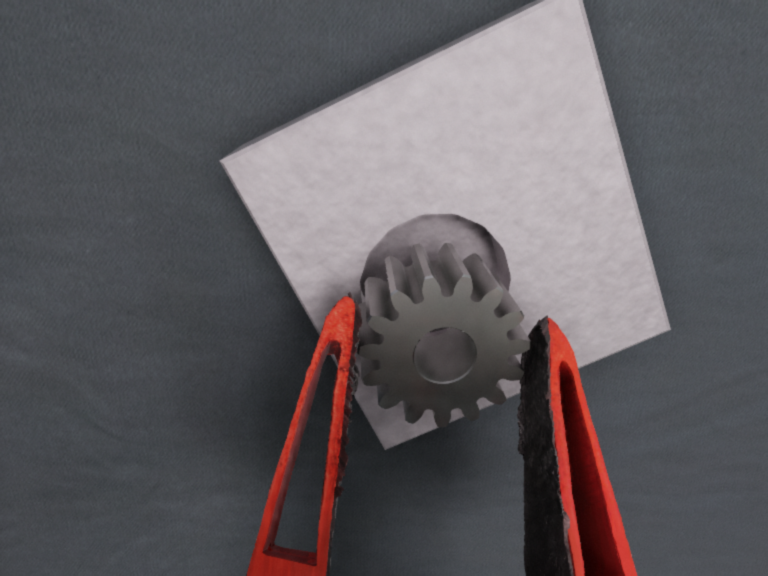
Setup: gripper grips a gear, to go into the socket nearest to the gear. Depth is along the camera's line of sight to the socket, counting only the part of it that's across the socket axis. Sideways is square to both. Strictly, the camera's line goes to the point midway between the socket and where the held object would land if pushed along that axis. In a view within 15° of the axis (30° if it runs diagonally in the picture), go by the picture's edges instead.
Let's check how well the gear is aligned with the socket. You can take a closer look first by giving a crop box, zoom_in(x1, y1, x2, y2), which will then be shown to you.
zoom_in(260, 140, 550, 430)
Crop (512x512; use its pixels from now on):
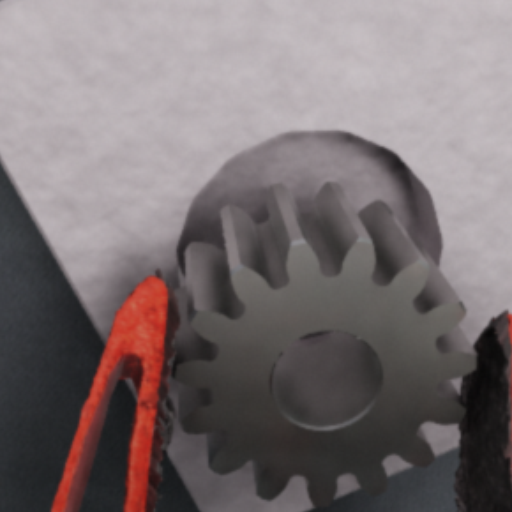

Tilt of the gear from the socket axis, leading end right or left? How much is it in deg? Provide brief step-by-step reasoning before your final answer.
Leading end at [301, 304]
20 mm back along its center line: [320, 362]
If it were straight, that would be at [323, 361]
The difference has a component of 2.9 px left
At about 7.0 px/mm, that's 2.9 / 7.0 = 0.4 mm
Its tail end leans asin(0.4 / 20) = 1° that way, so its leading end points right
So: 1 deg right

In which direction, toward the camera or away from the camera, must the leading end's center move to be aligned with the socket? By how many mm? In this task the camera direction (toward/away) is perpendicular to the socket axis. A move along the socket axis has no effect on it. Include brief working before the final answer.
Leading end at [301, 304], socket at [310, 260]
Gap along the axis ≈ 8.3 mm
Pushed straight in, it lands at [294, 284]
Its miss has a component of 15.9 px away from the camera
Scale that way ≈ 5.36 px/mm
Offset = 15.9 / 5.36 = 3.0 mm
So: 3.0 mm toward
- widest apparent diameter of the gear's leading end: 261 px
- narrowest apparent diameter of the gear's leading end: 234 px
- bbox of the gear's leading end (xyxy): [171, 180, 429, 417]
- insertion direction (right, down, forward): [-0.07, -0.37, 0.93]
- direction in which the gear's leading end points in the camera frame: [-0.05, -0.38, 0.92]
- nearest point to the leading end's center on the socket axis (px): [318, 279]
